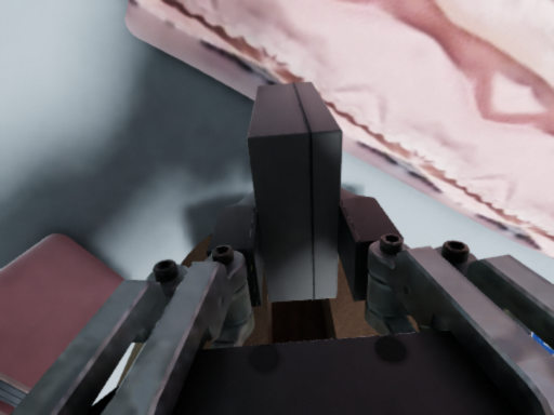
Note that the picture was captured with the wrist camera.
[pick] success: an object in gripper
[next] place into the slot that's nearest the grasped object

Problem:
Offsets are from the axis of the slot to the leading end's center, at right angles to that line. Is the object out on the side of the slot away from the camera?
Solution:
Yes

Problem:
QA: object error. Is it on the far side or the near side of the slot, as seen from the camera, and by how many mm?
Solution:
Far side, 22.2 mm

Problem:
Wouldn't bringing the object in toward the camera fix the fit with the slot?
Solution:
Yes

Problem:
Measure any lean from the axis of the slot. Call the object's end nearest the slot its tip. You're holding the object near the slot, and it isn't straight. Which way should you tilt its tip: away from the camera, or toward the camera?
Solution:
away

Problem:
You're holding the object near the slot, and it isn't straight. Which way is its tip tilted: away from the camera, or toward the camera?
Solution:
toward

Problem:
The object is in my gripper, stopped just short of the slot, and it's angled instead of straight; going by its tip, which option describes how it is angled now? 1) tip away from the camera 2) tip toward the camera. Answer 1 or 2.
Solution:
2
